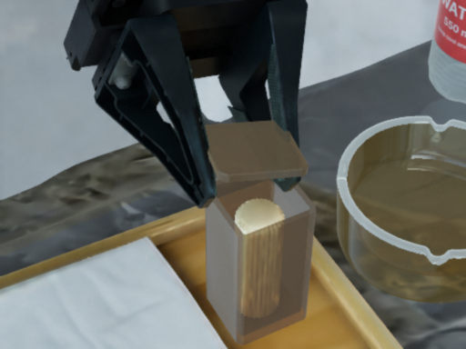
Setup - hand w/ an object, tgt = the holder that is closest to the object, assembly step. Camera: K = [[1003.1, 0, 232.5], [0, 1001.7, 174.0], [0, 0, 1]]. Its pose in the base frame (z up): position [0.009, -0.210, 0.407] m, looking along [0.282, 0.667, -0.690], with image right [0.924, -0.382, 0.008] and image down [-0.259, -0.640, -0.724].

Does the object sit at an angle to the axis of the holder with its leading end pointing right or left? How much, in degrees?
Left, 5.1°

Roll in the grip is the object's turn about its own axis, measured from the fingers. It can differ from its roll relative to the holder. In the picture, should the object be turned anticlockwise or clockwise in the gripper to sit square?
anticlockwise

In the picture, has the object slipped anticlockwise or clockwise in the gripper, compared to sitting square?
clockwise

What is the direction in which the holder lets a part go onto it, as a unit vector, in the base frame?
[0.00, 0.00, -1.00]

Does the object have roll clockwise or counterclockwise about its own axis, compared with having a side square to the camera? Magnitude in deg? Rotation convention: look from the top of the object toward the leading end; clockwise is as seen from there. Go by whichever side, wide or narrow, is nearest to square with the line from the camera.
Counterclockwise, 21.2°

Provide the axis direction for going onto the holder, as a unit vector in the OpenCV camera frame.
[-0.01, 0.72, 0.69]

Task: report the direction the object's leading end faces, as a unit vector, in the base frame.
[-0.14, -0.10, -0.98]

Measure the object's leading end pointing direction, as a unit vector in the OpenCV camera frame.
[-0.10, 0.81, 0.57]

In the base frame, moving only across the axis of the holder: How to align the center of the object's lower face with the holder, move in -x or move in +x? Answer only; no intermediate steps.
+x

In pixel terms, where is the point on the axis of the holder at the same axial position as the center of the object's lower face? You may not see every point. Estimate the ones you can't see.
(261, 150)

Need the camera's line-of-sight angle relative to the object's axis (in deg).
56.4°

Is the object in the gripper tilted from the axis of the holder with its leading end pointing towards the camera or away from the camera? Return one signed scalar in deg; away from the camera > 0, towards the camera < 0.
-8.7

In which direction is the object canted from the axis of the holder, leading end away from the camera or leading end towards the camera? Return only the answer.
Towards

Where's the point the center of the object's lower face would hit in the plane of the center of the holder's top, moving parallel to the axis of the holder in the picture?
(250, 200)

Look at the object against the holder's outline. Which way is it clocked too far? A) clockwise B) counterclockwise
A

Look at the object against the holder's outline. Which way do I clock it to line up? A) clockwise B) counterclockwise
B

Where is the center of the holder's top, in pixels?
(259, 198)

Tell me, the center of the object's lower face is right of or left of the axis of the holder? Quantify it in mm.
Left, 4.0 mm

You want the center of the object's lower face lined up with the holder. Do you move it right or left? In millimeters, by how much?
Right, 4.0 mm

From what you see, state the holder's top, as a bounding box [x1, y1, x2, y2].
[200, 158, 320, 241]

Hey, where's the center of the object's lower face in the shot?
(252, 153)

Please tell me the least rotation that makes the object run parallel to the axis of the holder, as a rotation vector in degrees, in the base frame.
[6, -8, 0]

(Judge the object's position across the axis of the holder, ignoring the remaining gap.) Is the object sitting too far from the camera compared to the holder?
No

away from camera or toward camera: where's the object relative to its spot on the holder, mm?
toward camera, 1.9 mm
